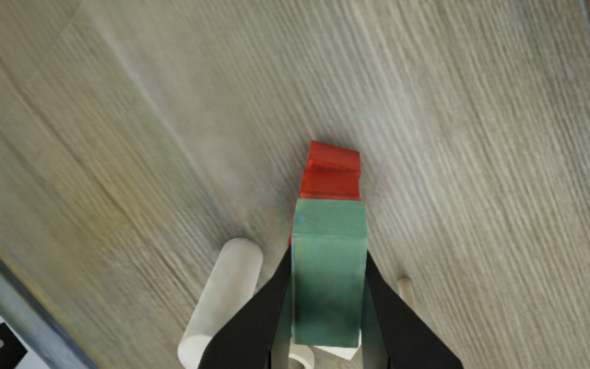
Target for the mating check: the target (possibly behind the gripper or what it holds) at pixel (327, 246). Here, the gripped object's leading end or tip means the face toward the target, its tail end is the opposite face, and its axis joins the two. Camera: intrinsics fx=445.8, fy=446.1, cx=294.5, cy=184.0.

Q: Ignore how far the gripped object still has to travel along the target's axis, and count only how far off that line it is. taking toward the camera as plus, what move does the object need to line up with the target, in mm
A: -5.8 mm

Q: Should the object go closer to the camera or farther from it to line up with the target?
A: Farther

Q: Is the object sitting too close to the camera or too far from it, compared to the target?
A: Too close

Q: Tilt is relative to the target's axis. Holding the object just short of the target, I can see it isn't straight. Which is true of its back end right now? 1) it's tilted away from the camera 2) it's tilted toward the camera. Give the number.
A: 1

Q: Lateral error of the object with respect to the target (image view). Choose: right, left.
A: Right

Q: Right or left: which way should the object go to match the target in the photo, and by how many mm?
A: Left, 0.9 mm

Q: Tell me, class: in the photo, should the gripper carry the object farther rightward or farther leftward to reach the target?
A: It should carry it farther leftward.
